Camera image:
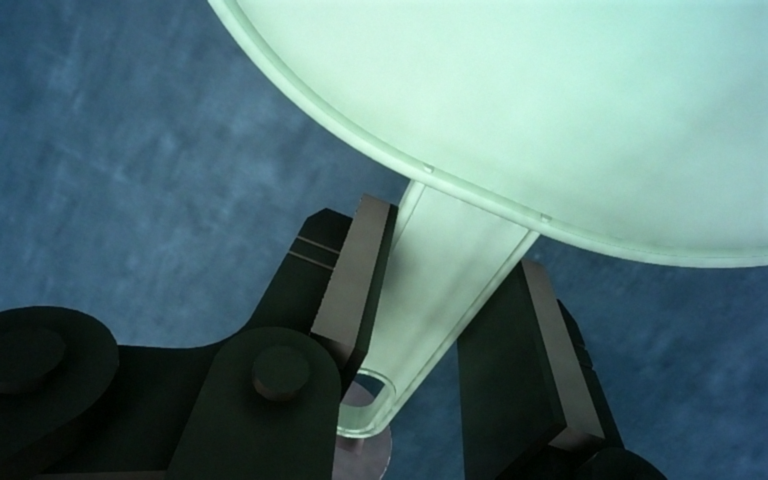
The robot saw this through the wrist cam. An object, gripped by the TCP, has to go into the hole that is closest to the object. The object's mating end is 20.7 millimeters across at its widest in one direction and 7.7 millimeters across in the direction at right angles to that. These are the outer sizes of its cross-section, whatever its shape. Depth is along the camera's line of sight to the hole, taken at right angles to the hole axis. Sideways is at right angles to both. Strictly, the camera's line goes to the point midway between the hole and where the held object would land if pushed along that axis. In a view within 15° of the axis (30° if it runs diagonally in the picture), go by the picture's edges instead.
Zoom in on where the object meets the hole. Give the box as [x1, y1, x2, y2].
[160, 130, 510, 480]
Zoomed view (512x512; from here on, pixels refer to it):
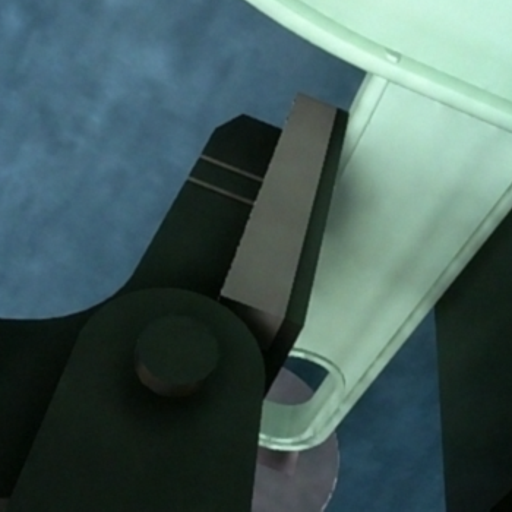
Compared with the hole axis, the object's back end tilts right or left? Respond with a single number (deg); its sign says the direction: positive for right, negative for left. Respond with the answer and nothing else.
1
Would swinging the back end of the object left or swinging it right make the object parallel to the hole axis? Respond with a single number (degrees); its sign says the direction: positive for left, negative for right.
1
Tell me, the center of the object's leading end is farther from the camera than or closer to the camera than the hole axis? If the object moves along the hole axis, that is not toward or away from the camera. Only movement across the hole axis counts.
Closer
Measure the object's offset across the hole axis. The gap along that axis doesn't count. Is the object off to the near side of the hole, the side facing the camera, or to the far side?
near
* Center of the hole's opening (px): (249, 439)
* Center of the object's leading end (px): (260, 427)
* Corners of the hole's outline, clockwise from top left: (207, 402), (301, 437), (293, 476), (194, 440)
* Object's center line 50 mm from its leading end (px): (370, 250)
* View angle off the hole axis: 31°
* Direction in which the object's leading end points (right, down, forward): [-0.36, 0.73, 0.58]
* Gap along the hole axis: 20.5 mm
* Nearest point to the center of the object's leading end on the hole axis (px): (279, 387)
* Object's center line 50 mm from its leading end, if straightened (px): (367, 246)
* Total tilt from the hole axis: 1°
